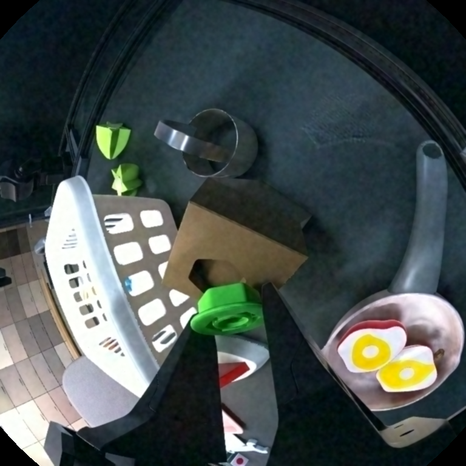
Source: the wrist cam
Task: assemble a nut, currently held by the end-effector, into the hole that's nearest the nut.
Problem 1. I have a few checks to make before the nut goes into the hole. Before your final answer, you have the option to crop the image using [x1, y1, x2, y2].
[120, 220, 290, 390]
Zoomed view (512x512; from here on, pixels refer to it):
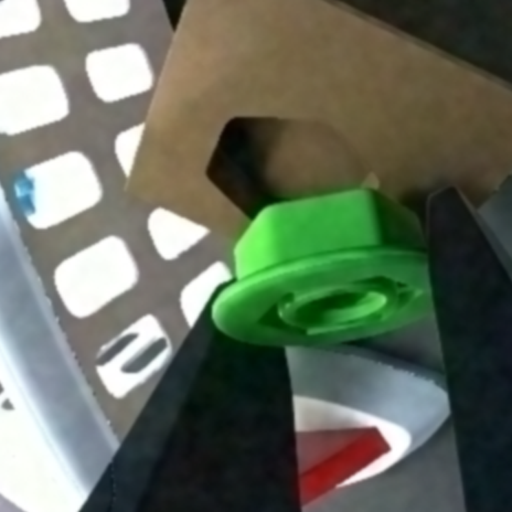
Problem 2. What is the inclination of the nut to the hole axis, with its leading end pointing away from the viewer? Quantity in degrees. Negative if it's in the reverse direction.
-11
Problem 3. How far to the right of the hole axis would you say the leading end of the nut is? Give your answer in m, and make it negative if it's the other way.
+0.007
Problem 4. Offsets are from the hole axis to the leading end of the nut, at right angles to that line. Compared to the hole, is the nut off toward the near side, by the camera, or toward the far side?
Toward the near side, 2 mm.
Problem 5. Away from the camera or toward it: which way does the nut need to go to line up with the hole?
away
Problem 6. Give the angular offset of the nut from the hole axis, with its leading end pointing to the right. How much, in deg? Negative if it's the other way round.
-20
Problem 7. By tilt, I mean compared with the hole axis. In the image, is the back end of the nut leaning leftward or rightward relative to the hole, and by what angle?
Rightward, 20°
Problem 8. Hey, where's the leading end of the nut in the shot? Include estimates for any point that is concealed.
[325, 232]
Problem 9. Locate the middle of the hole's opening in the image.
[289, 179]
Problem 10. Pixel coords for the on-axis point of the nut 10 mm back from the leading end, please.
[337, 296]
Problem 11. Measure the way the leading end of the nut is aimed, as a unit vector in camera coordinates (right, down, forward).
[-0.17, -0.72, 0.67]
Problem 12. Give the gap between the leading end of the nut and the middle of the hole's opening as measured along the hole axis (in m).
0.010
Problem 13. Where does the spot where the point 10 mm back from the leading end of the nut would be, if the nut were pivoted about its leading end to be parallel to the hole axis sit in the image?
[314, 288]
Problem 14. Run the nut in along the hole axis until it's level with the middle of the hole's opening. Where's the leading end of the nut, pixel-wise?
[336, 182]
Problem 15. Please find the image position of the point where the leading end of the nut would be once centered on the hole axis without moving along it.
[275, 228]
